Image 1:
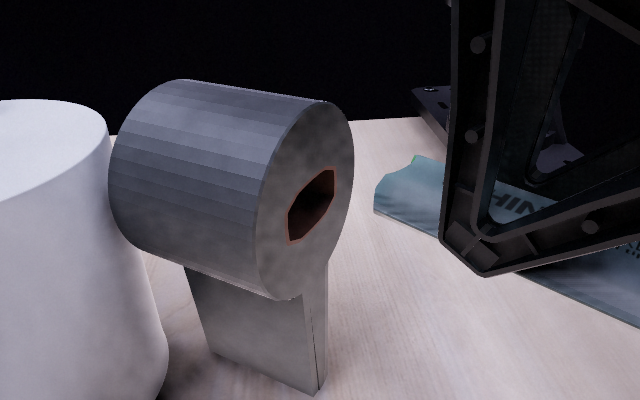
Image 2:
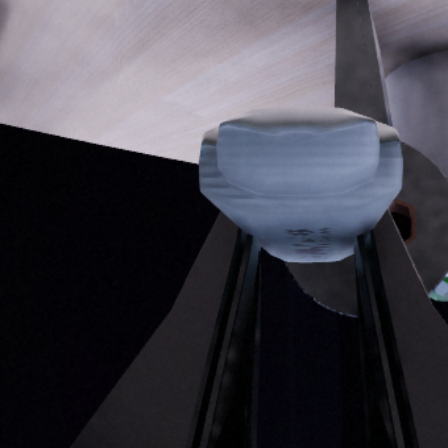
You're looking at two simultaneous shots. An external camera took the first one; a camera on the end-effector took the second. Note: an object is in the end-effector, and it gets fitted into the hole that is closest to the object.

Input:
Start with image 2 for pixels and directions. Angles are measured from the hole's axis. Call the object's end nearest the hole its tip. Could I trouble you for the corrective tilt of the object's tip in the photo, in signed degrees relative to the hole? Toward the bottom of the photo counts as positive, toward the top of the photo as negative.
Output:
-2°
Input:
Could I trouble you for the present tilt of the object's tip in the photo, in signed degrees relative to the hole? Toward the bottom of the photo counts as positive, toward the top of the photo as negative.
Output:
+2°
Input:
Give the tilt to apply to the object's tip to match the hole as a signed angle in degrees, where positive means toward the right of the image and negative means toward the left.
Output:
+12°
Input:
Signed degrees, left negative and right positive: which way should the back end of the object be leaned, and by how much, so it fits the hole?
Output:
-12°
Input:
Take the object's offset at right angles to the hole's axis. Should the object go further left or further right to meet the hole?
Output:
right
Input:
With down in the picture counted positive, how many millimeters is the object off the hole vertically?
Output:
5.5 mm
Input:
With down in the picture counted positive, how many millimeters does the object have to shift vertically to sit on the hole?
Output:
-5.5 mm
